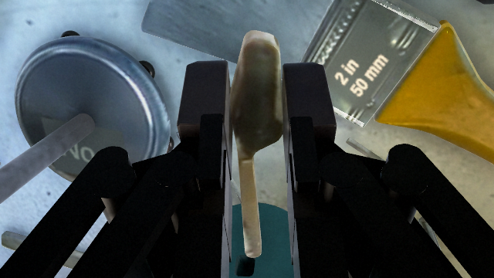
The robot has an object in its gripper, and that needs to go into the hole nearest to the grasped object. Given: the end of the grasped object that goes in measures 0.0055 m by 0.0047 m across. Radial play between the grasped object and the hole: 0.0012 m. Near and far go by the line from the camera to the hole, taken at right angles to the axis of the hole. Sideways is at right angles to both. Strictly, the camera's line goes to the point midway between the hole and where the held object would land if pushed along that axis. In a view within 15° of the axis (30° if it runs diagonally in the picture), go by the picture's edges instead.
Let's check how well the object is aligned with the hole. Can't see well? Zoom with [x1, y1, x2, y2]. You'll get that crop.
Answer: [180, 98, 360, 278]
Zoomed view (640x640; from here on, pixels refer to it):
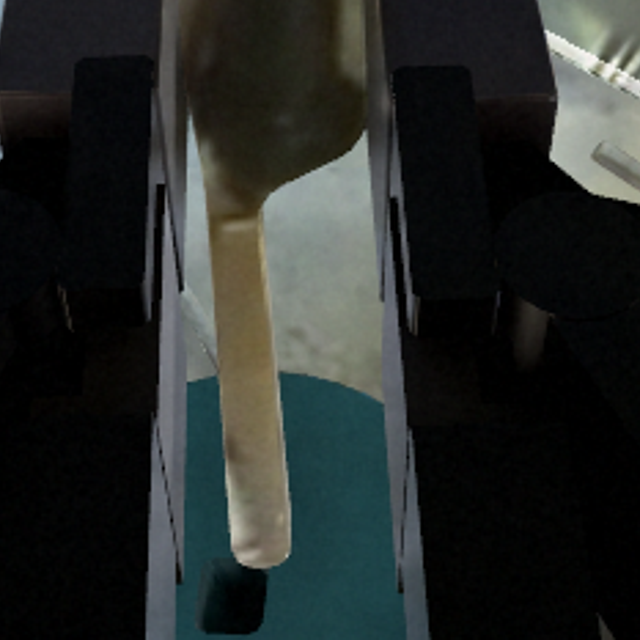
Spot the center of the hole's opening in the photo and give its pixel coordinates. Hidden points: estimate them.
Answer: (231, 595)
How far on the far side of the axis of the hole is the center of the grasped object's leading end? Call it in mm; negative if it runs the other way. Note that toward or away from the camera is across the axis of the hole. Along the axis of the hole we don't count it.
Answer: -12.4
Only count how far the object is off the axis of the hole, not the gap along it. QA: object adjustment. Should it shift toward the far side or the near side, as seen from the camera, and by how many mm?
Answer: Far side, 12.4 mm
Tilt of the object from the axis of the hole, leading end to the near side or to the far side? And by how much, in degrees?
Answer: 8 degrees to the near side
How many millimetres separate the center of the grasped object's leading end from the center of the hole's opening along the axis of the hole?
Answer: 30.2 mm
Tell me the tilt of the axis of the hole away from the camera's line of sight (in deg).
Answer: 26
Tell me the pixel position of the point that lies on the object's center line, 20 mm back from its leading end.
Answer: (248, 370)
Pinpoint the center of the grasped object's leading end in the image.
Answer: (262, 544)
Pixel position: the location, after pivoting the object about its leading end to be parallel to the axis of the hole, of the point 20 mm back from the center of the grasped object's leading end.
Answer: (200, 427)
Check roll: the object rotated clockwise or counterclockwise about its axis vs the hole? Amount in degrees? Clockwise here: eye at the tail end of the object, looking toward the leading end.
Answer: 9 degrees counterclockwise
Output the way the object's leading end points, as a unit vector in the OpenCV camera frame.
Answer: [0.06, 0.79, 0.62]
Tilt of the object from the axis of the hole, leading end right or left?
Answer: left
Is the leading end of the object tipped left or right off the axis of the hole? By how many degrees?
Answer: 15 degrees left
